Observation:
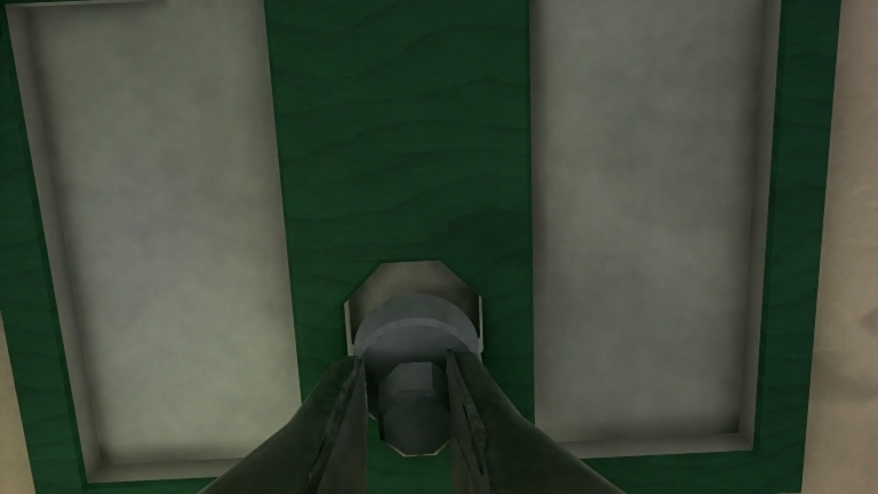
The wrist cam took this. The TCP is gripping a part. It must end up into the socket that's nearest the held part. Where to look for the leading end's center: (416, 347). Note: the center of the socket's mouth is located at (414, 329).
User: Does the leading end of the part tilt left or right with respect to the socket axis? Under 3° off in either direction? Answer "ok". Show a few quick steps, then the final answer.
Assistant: Leading end at (416, 347)
20 mm back along its center line: (417, 401)
If it were straight, that would be at (415, 388)
The difference has a component of 2.0 px right
At about 5.41 px/mm, that's 2.0 / 5.41 = 0.4 mm
Its back end leans asin(0.4 / 20) = 1° that way, so its leading end points left
Answer: ok

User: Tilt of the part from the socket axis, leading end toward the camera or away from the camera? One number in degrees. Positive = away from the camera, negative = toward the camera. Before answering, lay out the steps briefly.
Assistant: Leading end at (416, 347)
20 mm back along its center line: (417, 401)
If it were straight, that would be at (415, 388)
The difference has a component of 13.3 px away from the camera
At about 4.99 px/mm, that's 13.3 / 4.99 = 2.7 mm
Its back end leans asin(2.7 / 20) = 8° that way, so its leading end points toward the camera
Answer: -8

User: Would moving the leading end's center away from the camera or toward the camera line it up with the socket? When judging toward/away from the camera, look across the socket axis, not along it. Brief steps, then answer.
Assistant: Leading end at (416, 347), socket at (414, 329)
Gap along the axis ≈ 2.9 mm
Pushed straight in, it lands at (416, 342)
Its miss has a component of 13.8 px away from the camera
Scale that way ≈ 4.43 px/mm
Offset = 13.8 / 4.43 = 3.1 mm
Answer: Toward

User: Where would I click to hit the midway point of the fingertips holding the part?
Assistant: (415, 343)

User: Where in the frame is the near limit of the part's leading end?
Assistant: (417, 291)

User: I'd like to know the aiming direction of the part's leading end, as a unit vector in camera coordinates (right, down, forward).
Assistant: [-0.04, -0.37, 0.93]

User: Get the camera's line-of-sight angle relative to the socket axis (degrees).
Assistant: 20°

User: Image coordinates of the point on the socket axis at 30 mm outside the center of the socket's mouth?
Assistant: (412, 388)

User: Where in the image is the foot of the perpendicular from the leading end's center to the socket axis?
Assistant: (414, 333)

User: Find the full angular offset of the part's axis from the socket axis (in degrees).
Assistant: 8°
